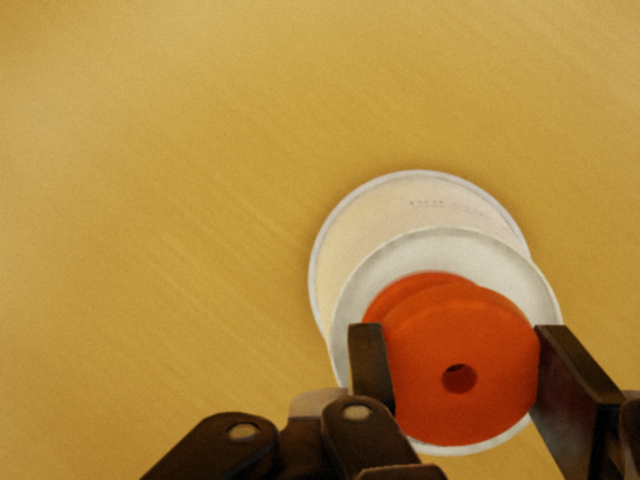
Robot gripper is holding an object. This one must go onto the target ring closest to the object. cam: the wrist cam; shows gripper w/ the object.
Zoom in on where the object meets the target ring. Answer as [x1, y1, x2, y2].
[300, 140, 640, 480]
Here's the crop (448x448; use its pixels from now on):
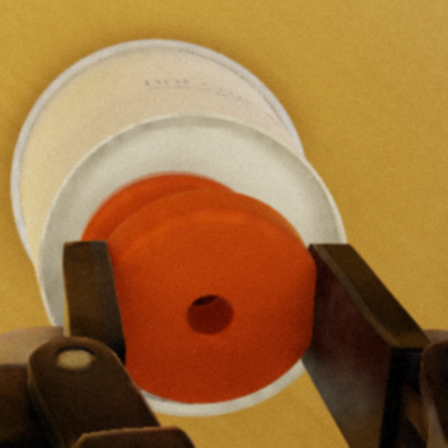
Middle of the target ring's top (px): (177, 277)
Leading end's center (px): (199, 283)
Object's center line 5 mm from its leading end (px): (204, 299)
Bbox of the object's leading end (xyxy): [90, 186, 308, 371]
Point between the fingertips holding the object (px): (200, 290)
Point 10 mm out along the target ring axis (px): (181, 289)
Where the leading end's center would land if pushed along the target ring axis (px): (192, 268)
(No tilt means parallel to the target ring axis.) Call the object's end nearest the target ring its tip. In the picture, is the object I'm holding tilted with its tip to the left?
Yes
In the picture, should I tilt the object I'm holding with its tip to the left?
No
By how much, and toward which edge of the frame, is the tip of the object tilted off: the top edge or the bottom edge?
19° toward the top edge
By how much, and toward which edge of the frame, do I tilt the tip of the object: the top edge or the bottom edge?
19° toward the bottom edge
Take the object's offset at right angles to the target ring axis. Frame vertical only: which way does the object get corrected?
Toward the bottom
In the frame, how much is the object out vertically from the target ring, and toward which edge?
1.7 mm, toward the top edge
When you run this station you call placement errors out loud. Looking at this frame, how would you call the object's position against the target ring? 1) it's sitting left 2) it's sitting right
2
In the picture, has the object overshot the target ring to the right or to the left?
It has overshot to the right.
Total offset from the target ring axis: 3.3 mm
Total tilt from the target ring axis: 20°
